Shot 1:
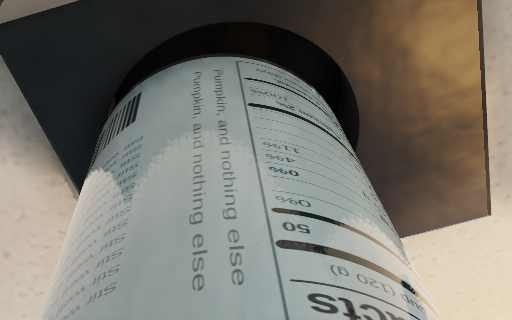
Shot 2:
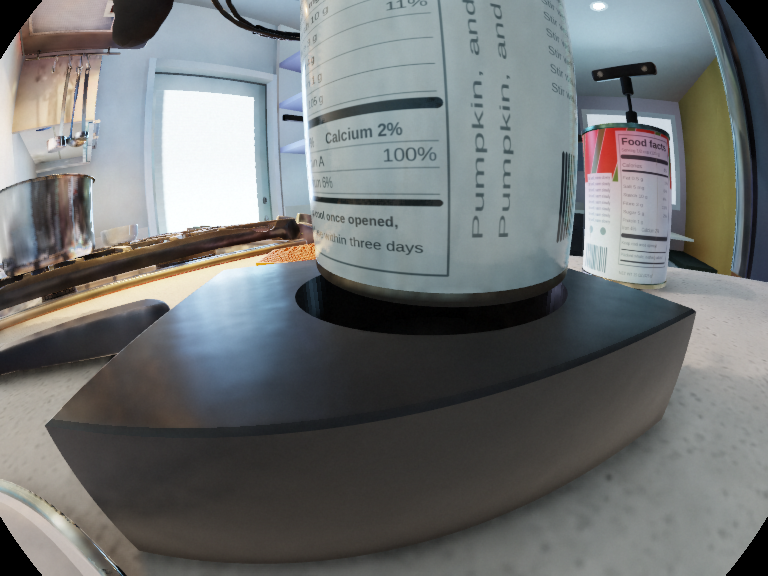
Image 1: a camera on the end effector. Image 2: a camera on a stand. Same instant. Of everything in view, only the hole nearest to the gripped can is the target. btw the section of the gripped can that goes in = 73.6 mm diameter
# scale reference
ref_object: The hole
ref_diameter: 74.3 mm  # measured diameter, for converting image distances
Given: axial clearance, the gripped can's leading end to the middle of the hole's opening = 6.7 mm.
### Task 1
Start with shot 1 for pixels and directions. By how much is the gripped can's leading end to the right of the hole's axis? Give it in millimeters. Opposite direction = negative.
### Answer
-4.8

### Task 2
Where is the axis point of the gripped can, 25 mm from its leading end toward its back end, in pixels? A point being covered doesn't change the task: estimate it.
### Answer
(226, 221)

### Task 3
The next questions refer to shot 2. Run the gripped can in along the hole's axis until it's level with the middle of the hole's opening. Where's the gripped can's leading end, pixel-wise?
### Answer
(442, 273)

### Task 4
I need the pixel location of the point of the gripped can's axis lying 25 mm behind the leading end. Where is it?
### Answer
(442, 166)

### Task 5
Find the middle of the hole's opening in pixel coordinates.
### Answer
(431, 280)

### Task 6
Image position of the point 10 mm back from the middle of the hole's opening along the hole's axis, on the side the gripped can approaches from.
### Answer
(430, 244)

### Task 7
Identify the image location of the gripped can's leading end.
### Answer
(442, 251)

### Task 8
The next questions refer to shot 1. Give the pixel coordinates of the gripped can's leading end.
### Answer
(223, 175)

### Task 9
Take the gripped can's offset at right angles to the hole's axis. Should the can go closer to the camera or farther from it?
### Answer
Closer

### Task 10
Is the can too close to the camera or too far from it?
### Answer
Too far

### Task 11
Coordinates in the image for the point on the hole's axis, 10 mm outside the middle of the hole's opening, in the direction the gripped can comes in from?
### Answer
(238, 160)

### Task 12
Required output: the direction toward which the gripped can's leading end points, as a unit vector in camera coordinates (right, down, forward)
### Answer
[-0.09, -0.45, 0.89]

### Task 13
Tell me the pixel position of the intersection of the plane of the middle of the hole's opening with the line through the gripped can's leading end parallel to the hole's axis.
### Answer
(221, 161)

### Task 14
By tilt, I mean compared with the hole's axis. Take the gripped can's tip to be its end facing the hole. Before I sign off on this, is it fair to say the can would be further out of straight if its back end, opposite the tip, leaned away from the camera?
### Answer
No

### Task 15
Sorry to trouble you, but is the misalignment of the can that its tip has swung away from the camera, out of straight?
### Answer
Yes

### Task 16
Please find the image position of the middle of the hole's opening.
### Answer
(235, 141)

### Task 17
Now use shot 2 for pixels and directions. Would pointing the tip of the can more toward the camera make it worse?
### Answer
No

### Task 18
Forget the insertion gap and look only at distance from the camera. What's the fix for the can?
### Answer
Move it toward the camera.

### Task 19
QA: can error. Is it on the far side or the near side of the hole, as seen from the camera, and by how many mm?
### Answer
Far side, 7.7 mm

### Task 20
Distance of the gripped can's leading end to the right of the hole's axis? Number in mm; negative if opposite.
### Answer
+3.3

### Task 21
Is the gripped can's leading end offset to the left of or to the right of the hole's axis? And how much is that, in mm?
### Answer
Right, 3.3 mm
